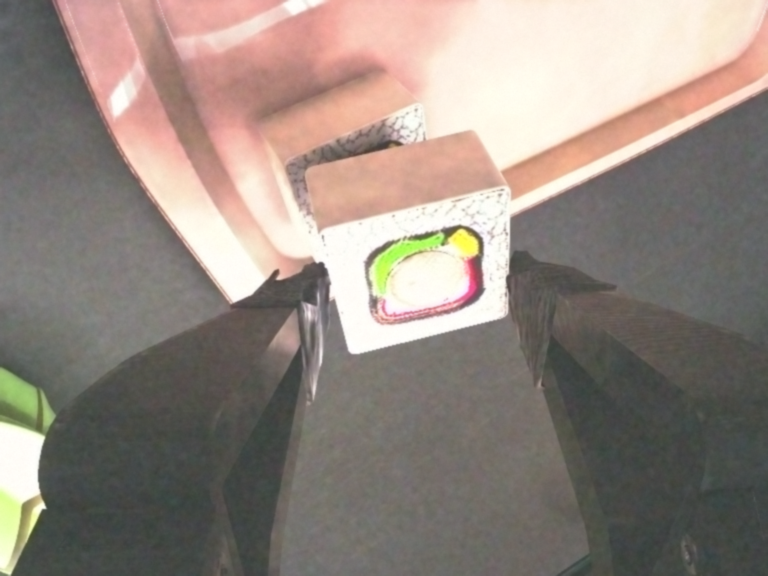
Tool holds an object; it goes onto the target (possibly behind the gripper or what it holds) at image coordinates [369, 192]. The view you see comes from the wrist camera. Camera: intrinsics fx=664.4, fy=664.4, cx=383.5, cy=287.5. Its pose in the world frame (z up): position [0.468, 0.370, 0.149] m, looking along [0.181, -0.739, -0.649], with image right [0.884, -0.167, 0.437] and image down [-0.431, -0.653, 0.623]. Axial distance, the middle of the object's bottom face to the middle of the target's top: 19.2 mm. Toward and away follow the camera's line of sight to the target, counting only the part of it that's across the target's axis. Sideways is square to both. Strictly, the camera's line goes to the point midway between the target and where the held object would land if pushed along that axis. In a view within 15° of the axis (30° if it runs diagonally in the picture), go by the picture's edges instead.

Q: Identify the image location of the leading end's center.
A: (399, 215)
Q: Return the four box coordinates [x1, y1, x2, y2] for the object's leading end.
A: [302, 125, 479, 291]
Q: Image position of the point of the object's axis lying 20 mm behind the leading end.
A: (422, 275)
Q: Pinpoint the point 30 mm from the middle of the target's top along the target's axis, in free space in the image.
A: (426, 264)
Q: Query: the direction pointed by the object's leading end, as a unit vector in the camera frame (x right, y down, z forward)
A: [-0.21, -0.69, 0.69]
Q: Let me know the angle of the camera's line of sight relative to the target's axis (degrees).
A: 42°
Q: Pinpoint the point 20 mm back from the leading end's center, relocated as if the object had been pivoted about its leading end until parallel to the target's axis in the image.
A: (443, 269)
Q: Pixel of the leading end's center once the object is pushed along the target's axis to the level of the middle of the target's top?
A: (364, 172)
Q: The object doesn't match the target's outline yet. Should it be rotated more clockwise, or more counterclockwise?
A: It should be rotated more counterclockwise.
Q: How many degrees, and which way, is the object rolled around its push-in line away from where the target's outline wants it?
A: 3° clockwise.
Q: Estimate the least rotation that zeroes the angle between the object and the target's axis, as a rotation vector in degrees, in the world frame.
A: [2, 13, 0]
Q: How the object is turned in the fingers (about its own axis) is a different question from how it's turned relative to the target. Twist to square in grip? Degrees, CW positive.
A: +6°
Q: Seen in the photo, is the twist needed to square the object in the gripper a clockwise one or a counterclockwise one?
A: It's a clockwise twist.
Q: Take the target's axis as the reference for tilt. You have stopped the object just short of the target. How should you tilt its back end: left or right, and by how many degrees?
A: Right, 12°
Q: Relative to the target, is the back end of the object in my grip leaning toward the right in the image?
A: No
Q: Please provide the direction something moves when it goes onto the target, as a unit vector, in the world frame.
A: [0.00, 0.00, -1.00]
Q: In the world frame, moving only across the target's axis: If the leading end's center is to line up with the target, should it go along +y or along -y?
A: -y
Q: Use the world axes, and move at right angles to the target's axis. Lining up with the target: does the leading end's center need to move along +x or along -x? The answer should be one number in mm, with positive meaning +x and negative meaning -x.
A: 0
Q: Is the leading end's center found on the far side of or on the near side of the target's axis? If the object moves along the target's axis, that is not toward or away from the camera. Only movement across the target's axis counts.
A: Near side
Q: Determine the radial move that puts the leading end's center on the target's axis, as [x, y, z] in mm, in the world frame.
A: [0.2, -6.6, 0.0]
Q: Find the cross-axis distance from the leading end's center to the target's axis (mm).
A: 7 mm
